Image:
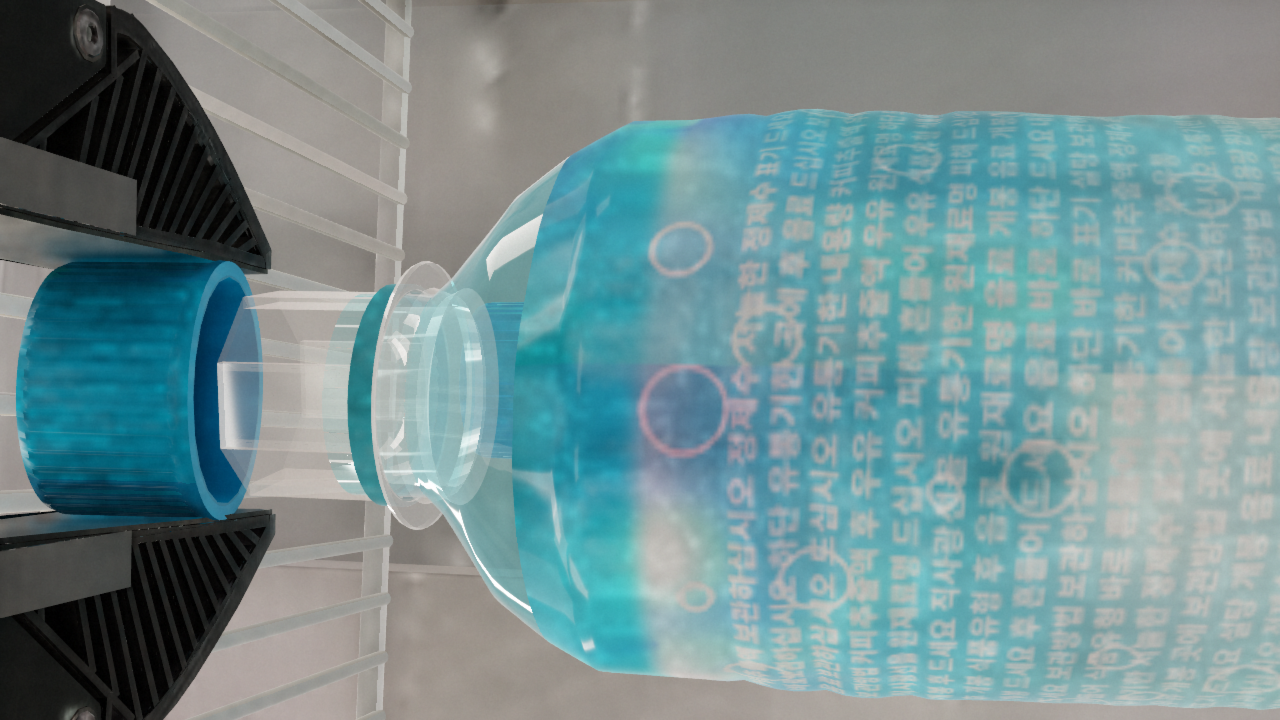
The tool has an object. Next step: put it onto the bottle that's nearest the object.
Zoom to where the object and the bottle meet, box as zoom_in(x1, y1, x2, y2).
zoom_in(0, 160, 450, 610)
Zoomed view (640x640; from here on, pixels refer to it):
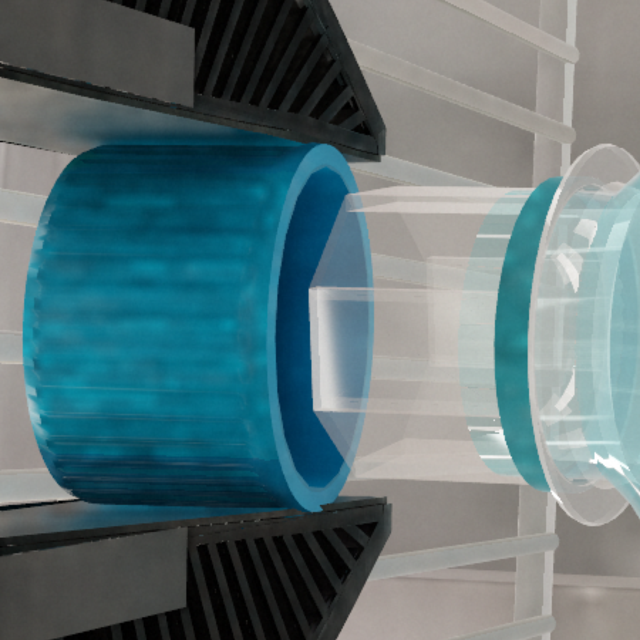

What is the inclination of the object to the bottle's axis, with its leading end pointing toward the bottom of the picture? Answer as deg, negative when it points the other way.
-1

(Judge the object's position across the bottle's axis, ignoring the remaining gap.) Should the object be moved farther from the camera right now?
Yes

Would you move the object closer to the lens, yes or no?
No

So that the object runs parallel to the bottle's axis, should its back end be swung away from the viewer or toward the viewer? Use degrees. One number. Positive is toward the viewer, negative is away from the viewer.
-11

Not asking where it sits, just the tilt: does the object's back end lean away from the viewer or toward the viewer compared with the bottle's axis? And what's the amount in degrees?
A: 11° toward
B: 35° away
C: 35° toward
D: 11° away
A

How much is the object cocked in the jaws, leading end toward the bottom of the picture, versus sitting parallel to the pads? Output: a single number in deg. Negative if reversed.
0

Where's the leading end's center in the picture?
(326, 328)

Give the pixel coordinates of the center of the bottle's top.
(376, 329)

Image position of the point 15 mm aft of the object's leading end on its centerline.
(151, 326)

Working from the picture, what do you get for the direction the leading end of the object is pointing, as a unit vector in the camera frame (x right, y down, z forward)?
[1.00, 0.01, 0.00]

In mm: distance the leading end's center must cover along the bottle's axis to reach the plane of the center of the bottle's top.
2.8 mm

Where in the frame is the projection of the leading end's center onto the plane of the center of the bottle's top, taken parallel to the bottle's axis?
(357, 328)
